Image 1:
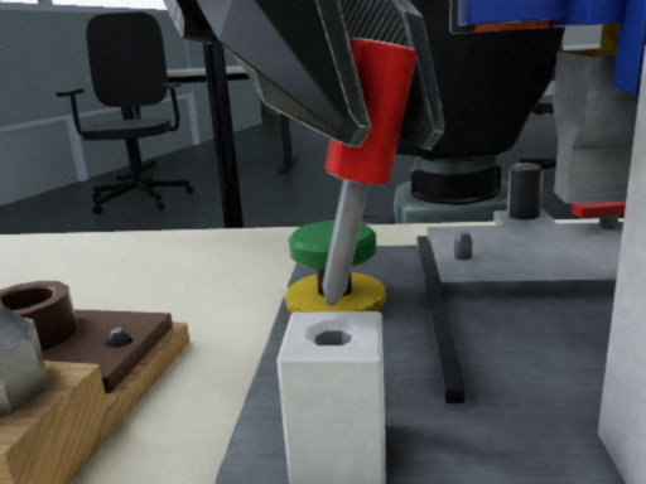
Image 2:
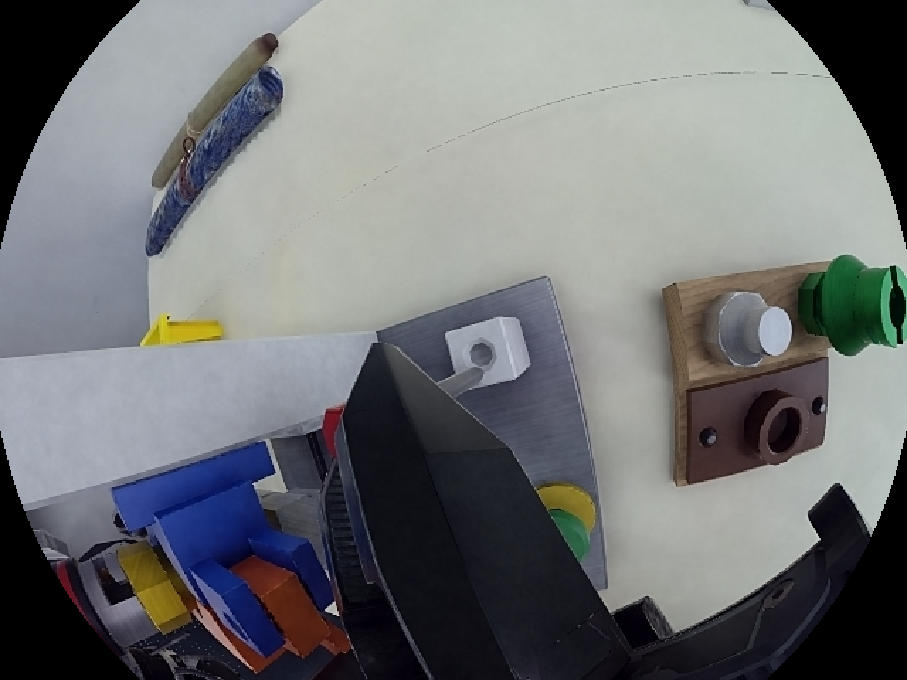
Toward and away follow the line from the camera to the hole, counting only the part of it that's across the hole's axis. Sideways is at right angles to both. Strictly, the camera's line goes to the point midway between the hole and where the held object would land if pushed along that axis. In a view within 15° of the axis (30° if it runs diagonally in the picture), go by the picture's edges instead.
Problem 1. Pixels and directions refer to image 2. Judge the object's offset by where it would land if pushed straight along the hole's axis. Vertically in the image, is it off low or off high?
Low
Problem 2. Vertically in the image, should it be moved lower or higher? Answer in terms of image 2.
Higher
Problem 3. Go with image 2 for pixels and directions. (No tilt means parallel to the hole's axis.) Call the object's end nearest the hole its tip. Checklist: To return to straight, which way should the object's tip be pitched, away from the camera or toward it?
The tip should be pitched 13.9° away from the camera.
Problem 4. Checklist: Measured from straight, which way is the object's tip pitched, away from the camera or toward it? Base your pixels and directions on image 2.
The tip is pitched 13.9° toward the camera.
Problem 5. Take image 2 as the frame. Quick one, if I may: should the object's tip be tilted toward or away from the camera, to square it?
Away
